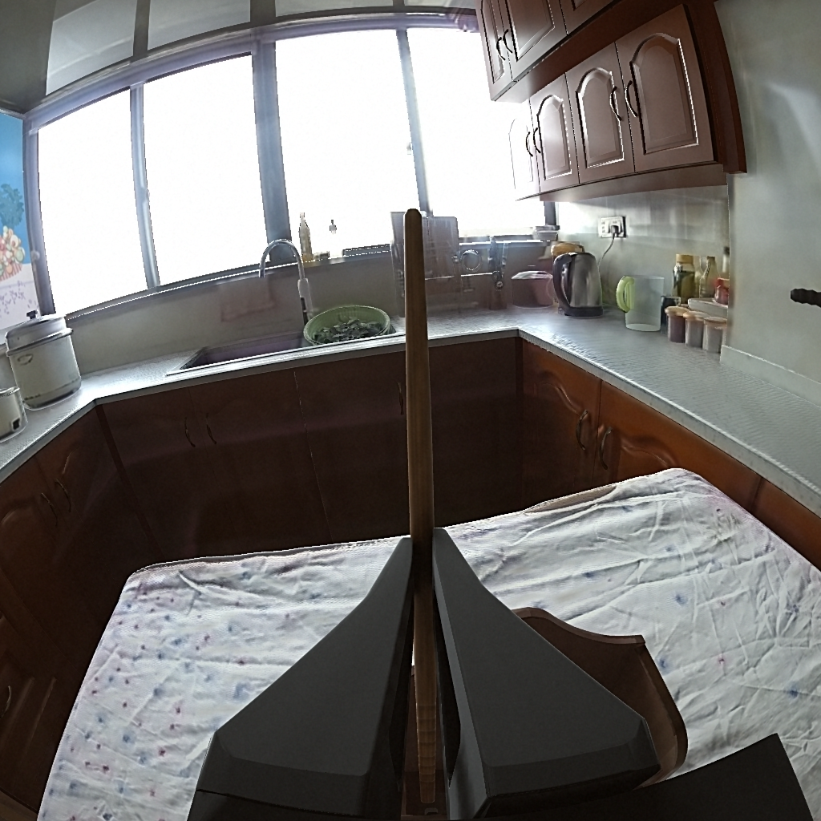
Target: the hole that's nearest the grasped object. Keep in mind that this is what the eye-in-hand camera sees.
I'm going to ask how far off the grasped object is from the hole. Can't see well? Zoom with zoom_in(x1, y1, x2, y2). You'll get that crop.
zoom_in(390, 721, 490, 821)
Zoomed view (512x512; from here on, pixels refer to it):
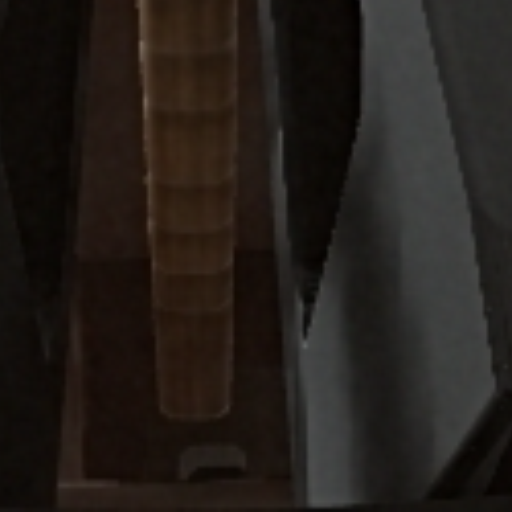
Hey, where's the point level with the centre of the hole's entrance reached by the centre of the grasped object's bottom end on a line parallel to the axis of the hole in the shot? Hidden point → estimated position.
(224, 484)
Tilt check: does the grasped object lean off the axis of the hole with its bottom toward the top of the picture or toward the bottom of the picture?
Down
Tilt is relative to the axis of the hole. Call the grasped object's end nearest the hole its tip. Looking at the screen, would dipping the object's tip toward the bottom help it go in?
No
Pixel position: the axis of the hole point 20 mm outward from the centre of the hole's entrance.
(200, 439)
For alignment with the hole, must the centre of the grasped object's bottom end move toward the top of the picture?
Yes
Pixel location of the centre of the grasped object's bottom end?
(194, 392)
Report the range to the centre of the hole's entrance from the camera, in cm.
29.0 cm
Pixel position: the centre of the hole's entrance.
(212, 472)
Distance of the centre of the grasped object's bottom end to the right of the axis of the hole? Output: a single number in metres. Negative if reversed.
+0.0014
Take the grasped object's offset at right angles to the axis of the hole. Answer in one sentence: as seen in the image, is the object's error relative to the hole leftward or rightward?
Its error is rightward.
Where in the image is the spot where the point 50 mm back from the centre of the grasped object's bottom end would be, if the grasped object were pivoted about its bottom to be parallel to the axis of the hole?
(151, 254)
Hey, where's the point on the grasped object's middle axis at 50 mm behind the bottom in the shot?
(190, 184)
